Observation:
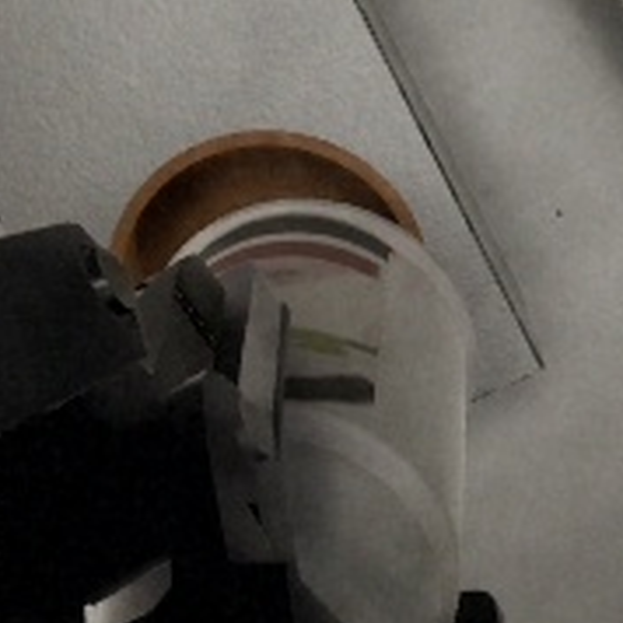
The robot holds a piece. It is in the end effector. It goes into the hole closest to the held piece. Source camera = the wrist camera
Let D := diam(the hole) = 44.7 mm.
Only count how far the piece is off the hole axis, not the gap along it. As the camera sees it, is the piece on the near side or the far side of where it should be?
the near side
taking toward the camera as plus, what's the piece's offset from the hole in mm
+5 mm
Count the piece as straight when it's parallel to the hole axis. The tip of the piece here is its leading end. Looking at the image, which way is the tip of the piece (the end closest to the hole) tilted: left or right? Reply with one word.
right
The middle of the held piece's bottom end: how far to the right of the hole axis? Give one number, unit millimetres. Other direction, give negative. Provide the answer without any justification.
6
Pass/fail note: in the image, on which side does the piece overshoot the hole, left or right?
Right
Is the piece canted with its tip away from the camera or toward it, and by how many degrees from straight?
Tip toward the camera, 2.7°
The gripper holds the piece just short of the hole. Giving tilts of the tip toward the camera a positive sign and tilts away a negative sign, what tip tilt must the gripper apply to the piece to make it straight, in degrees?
-2.7°
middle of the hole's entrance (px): (267, 285)
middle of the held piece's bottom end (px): (308, 350)
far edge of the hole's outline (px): (263, 419)
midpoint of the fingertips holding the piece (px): (301, 487)
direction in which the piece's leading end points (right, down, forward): [0.11, -0.29, 0.95]
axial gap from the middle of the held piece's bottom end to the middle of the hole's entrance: 35 mm
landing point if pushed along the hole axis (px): (308, 254)
